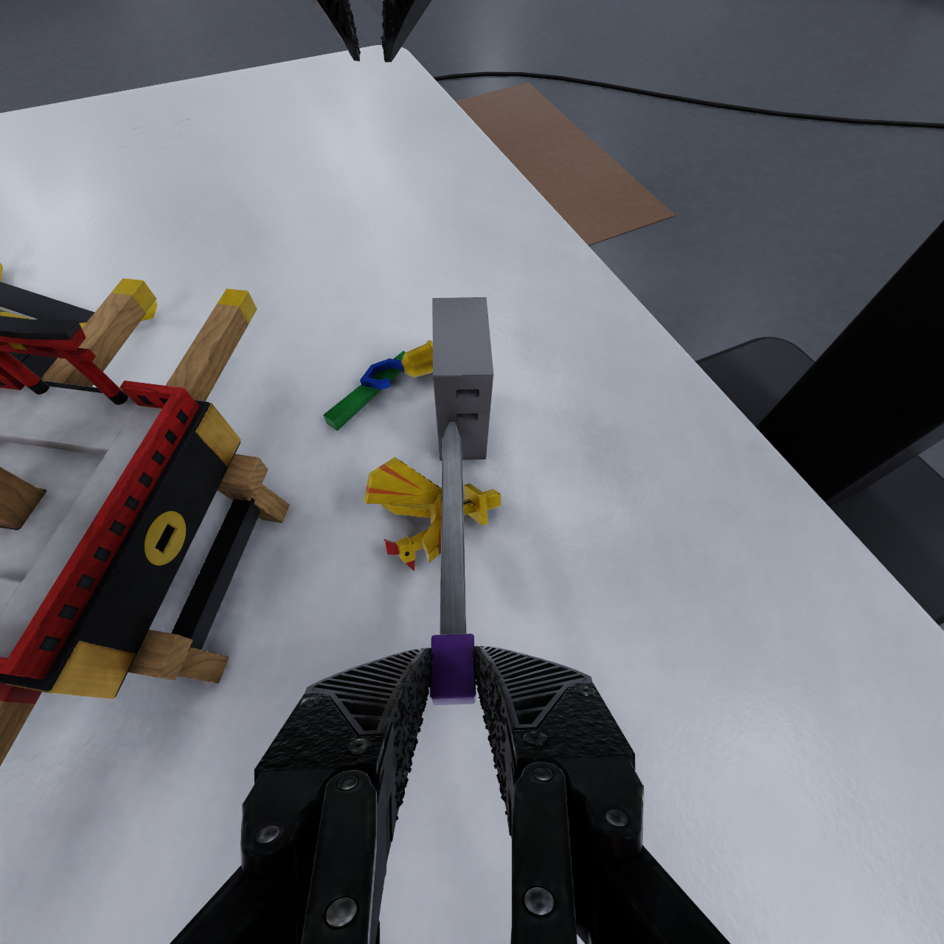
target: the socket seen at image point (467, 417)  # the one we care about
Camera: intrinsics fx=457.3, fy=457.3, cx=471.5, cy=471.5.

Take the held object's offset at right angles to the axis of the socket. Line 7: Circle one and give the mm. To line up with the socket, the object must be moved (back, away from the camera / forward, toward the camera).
Forward, toward the camera, 4.4 mm
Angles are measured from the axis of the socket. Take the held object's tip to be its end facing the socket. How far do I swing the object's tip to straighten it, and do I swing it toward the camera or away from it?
9°, toward the camera
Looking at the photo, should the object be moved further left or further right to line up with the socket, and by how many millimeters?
Further right, 8.1 mm
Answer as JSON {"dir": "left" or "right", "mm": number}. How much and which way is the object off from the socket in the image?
{"dir": "left", "mm": 8.1}
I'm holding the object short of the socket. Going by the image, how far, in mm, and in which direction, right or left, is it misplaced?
8.1 mm, left
